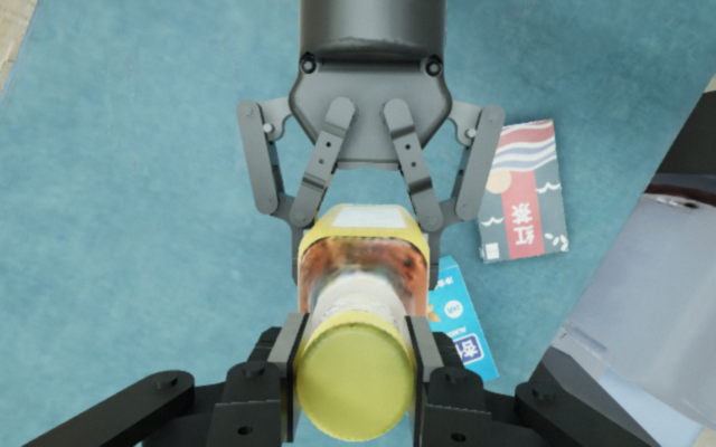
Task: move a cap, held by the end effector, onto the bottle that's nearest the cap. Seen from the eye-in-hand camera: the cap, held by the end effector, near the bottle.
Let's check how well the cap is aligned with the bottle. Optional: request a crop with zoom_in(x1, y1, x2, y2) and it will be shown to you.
zoom_in(260, 257, 450, 447)
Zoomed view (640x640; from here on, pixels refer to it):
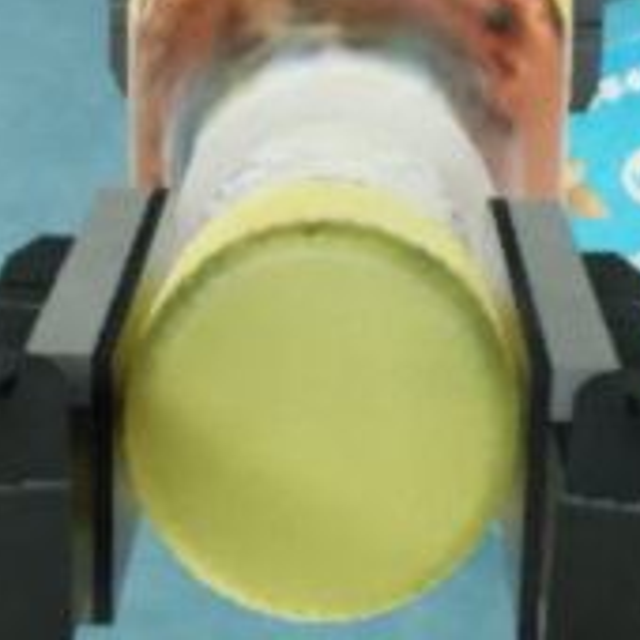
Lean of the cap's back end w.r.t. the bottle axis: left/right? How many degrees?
Right, 1°
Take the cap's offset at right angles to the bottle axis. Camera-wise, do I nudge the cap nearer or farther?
nearer
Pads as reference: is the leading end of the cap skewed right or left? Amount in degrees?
0°
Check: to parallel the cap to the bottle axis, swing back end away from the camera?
Yes
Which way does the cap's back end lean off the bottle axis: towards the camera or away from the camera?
Towards
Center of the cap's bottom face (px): [324, 351]
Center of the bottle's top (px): [328, 309]
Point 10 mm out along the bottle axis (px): [323, 354]
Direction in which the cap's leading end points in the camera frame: [0.01, 0.01, 1.00]
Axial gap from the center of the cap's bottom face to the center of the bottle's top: 3.4 mm
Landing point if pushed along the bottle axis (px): [326, 336]
